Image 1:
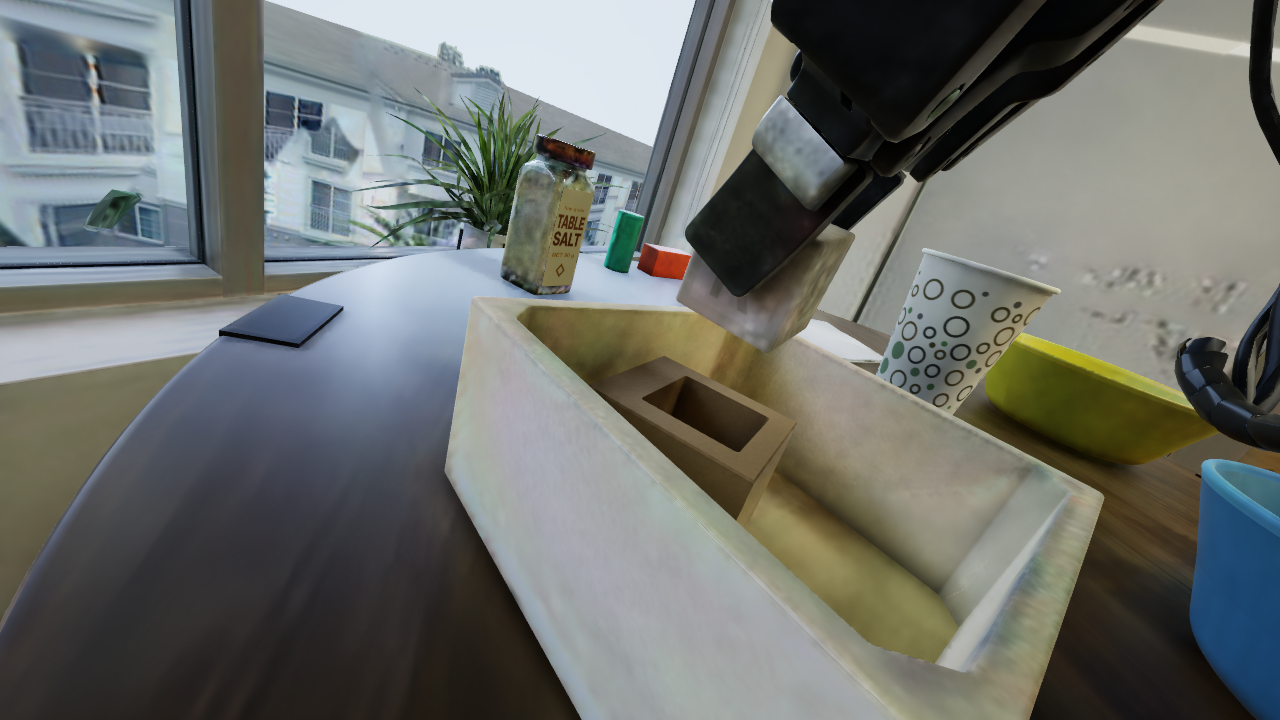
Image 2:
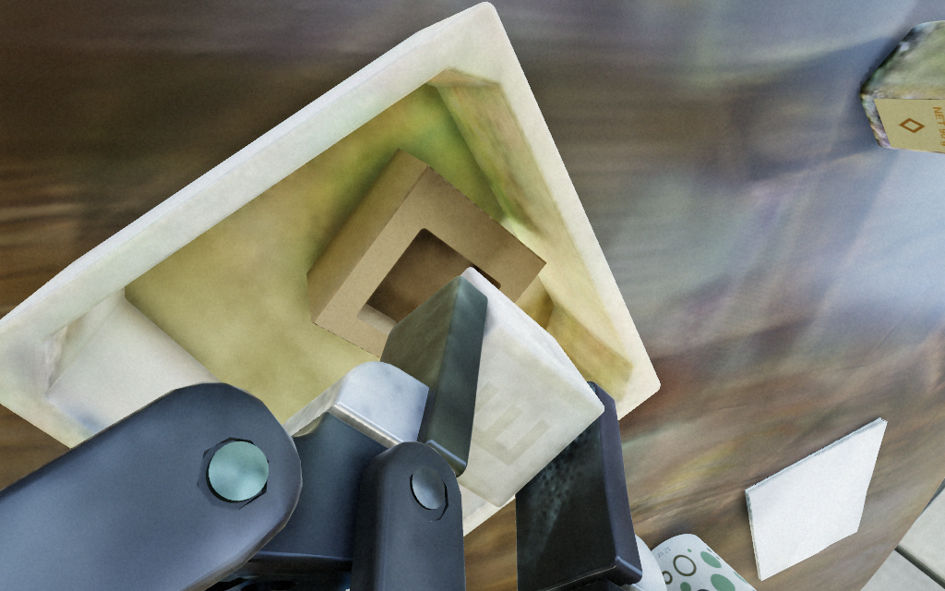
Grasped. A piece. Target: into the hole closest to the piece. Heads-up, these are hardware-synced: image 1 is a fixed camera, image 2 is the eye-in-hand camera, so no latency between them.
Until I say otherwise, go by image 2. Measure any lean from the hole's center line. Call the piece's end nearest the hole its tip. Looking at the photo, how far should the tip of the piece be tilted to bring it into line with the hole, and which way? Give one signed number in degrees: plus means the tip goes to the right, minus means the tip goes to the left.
-9°
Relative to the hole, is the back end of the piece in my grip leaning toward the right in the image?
No
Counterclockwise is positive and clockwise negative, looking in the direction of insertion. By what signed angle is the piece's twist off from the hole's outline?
-4°
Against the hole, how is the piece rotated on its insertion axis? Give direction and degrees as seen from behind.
Clockwise 4°
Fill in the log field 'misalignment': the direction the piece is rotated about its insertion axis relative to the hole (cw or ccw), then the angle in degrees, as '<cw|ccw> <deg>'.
cw 4
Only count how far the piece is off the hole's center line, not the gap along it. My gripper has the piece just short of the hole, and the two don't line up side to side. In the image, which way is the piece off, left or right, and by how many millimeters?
Right, 2 mm
